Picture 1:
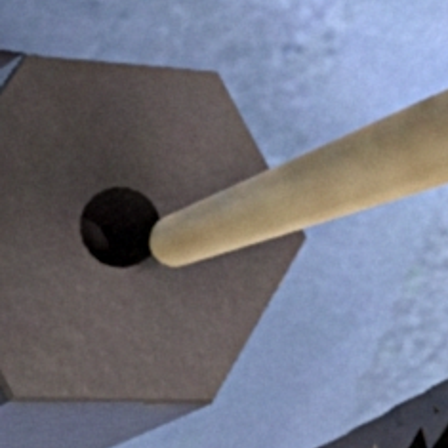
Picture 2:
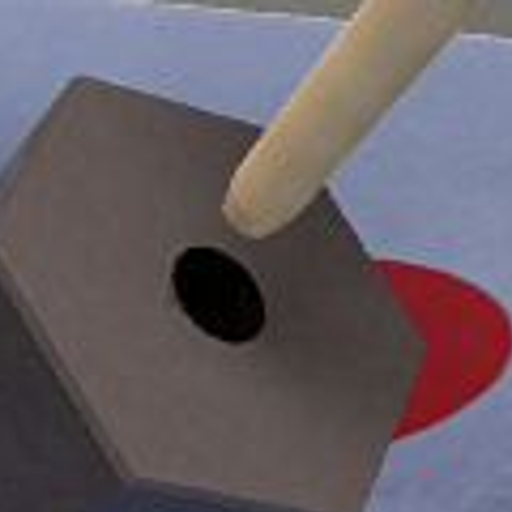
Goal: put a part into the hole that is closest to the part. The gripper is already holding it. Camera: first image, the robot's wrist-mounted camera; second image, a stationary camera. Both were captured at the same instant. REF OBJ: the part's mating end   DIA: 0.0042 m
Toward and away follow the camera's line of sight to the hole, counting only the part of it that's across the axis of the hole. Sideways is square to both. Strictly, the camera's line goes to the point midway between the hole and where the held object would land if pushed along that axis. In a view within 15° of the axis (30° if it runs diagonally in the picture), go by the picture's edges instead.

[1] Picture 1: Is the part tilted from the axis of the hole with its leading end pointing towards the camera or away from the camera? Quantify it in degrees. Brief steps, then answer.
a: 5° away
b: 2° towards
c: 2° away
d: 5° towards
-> Leading end at [168, 243]
30 mm back along its center line: [323, 184]
If it were straight, that would be at [342, 149]
The difference has a component of 32.9 px towards the camera
At about 13.18 px/mm, that's 32.9 / 13.18 = 2.5 mm
Its rear end leans asin(2.5 / 30) = 5° that way, so its leading end points away from the camera
Answer: a
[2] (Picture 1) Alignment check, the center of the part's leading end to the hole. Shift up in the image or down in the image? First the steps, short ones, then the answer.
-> Leading end at [168, 243], hole at [120, 227]
Gap along the axis ≈ 5.6 mm
Pushed straight in, it lands at [139, 258]
Its miss has a component of 36.9 px down in the image
Scale that way ≈ 12.69 px/mm
Offset = 36.9 / 12.69 = 2.9 mm
Answer: up
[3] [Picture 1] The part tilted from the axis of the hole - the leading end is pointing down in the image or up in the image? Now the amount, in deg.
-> 3° up
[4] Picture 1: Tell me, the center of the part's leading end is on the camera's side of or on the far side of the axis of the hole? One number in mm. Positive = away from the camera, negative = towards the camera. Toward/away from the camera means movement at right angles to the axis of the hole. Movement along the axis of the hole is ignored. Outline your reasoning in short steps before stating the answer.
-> Picture 1: leading end at [168, 243], hole at [120, 227]
Picture 2: leading end at [246, 216], hole at [219, 294]
Let g be the gap along the axis, d the offset away from picture 1's camera, and s the offset downward in picture 1
s ≈ 2.9 mm
In picture 1 it looks 2.4 mm out along the axis: 0.42 g + 0.91 d - 0.01 s = 2.4
In picture 2 it looks 3.4 mm out along the axis: 0.82 g - 0.4 d - 0.41 s = 3.4
Solving: g = 5.6 mm, d = 0.1 mm
Answer: +0.1
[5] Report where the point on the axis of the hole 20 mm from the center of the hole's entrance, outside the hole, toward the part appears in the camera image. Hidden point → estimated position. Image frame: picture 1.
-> [228, 166]
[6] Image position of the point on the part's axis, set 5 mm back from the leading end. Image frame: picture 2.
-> [310, 138]
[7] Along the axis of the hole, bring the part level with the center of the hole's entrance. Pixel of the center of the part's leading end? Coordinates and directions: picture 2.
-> [177, 286]
